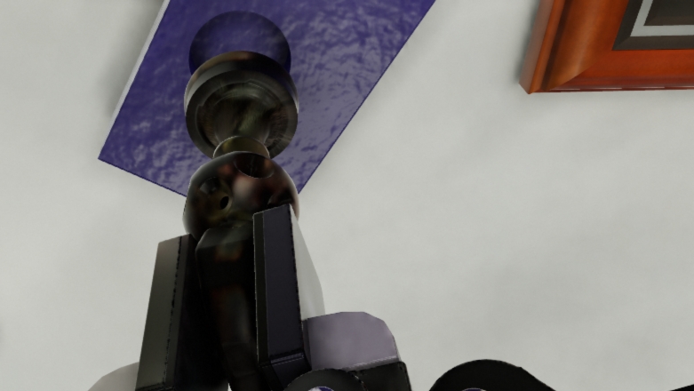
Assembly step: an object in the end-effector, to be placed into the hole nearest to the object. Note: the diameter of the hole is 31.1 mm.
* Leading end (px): [241, 102]
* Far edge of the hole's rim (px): [241, 109]
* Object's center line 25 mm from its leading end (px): [241, 157]
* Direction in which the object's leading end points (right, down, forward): [-0.03, -0.70, 0.71]
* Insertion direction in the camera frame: [-0.04, -0.63, 0.77]
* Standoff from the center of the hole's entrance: 31.2 mm
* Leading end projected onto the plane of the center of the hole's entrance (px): [240, 56]
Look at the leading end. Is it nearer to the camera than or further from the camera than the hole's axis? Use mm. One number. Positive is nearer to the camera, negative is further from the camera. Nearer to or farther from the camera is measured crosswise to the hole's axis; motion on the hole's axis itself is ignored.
2.0
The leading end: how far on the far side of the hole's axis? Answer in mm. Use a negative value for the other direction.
-2.0
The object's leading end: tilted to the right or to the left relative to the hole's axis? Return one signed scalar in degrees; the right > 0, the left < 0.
1
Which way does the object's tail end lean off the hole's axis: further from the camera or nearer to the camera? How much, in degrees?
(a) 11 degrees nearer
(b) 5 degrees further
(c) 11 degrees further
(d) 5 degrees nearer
b
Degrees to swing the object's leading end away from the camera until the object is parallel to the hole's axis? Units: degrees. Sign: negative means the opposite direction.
5
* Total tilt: 5 degrees
